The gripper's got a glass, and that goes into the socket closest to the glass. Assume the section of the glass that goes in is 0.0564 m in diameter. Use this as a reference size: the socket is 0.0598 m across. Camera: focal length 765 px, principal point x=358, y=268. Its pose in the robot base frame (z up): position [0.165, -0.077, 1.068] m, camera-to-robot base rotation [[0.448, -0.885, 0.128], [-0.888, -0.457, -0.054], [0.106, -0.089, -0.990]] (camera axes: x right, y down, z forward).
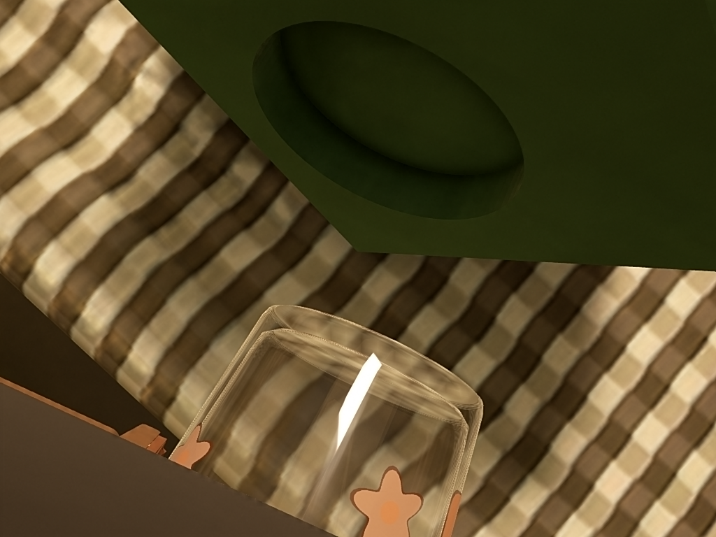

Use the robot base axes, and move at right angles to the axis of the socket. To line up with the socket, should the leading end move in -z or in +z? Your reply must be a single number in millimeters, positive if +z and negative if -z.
29.7
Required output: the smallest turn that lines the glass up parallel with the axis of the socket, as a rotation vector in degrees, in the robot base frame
[0, 6, -1]
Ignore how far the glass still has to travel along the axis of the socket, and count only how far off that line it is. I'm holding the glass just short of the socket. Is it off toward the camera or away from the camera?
It's off away from the camera.
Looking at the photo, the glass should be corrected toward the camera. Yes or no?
Yes
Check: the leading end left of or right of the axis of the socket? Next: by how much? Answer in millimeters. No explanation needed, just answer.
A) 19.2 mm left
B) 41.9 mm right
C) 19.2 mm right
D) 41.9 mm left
C
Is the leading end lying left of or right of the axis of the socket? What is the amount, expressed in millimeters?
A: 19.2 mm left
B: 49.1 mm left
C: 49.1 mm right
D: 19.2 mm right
D
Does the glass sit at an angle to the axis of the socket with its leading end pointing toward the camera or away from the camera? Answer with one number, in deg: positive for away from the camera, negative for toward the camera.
-6
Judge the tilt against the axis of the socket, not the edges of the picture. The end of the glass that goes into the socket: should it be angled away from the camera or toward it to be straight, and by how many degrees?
Away from the camera, 6°
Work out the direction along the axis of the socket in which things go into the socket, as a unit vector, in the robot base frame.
[0.97, 0.00, -0.26]
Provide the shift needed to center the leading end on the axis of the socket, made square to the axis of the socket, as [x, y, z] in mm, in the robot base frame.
[7.9, 21.6, 29.7]
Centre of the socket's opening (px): x=382, y=133
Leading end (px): x=374, y=356
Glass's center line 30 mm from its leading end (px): x=319, y=481
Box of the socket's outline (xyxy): [252, 21, 523, 219]
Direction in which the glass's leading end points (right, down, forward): [0.41, -0.87, 0.28]
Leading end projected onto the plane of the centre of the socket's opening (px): x=430, y=234
